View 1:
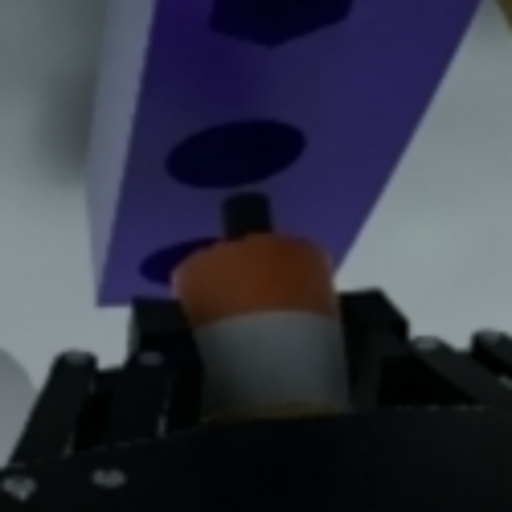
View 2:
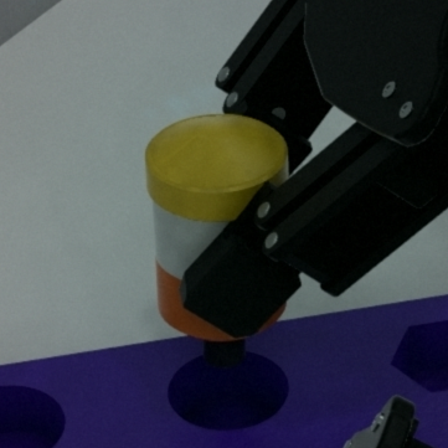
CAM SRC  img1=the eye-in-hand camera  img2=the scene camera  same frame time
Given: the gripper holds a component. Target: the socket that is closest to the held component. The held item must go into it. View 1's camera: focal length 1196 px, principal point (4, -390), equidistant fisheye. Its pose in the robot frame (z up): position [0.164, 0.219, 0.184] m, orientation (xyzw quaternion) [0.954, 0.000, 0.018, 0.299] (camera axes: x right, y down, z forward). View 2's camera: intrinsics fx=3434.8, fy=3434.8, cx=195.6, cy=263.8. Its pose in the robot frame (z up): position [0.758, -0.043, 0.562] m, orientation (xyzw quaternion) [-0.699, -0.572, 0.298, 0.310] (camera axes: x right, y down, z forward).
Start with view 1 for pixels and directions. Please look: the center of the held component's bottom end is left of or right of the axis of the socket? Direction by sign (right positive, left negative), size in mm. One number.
0

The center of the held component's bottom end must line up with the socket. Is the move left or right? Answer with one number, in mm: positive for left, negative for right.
0

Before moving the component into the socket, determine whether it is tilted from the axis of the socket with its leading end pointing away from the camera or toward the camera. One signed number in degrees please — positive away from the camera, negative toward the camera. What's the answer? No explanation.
3

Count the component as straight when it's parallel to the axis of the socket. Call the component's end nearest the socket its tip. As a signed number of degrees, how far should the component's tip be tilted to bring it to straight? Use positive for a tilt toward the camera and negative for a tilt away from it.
+3°

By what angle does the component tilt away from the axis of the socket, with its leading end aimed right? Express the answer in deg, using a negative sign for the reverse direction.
3

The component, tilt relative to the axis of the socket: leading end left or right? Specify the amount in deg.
3° right
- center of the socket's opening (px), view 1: (235, 155)
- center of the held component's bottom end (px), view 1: (245, 201)
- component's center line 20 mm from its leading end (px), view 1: (254, 301)
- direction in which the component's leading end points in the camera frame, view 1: [0.03, -0.54, 0.84]
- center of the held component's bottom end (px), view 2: (224, 357)
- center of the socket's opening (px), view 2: (228, 389)
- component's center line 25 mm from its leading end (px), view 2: (220, 260)
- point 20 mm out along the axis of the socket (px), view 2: (222, 317)
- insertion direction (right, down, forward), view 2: [0.06, 0.77, 0.63]
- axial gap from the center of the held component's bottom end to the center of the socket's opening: 9 mm
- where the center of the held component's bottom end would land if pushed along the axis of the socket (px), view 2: (227, 390)
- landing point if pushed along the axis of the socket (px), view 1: (237, 156)

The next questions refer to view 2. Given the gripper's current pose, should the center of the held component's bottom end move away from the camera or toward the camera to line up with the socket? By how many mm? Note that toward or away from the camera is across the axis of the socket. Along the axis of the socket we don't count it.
0 mm

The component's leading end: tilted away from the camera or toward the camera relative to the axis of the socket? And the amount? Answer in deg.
4° toward

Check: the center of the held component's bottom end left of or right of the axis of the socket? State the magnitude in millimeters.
0 mm
